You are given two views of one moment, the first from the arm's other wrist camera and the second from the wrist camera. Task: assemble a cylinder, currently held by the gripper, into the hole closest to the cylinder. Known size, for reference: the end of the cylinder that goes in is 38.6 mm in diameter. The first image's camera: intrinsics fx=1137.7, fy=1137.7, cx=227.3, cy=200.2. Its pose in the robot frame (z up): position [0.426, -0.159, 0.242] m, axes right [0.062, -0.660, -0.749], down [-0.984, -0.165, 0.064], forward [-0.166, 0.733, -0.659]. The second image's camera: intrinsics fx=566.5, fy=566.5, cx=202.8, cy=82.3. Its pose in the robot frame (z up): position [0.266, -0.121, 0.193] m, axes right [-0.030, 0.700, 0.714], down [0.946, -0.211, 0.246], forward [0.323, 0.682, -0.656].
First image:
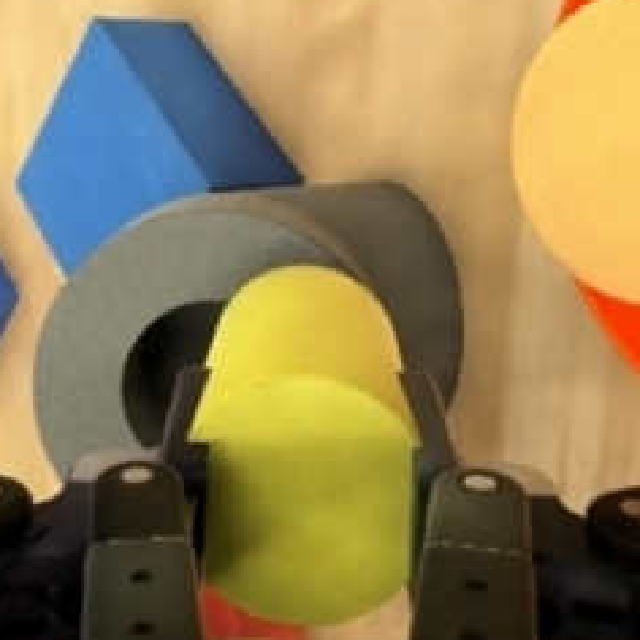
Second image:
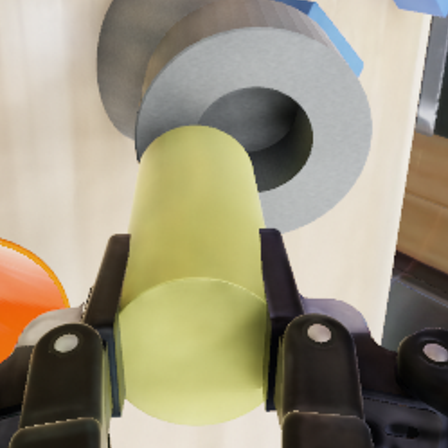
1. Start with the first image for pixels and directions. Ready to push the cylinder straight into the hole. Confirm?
Not yet. Swing the cylinder's rear end 3° up in the image, pivoting on its leading end. Shift the cylinder 20 mm left and 10 mm down in the image. Then slide it straight in.
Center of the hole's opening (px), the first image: (212, 391)
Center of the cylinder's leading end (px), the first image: (304, 355)
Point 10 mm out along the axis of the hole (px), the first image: (208, 404)
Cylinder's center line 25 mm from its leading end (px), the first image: (305, 393)
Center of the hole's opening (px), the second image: (253, 142)
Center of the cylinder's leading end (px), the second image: (195, 178)
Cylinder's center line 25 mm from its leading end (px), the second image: (195, 221)
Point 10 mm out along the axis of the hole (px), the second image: (256, 157)
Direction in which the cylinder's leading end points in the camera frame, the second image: [-0.01, -0.34, 0.94]
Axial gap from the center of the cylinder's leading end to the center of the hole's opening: 6 mm
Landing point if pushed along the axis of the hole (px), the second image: (195, 169)
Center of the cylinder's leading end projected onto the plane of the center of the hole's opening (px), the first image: (305, 349)

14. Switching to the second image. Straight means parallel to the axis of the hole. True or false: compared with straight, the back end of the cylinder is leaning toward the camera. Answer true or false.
true

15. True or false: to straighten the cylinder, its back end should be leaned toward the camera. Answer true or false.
false
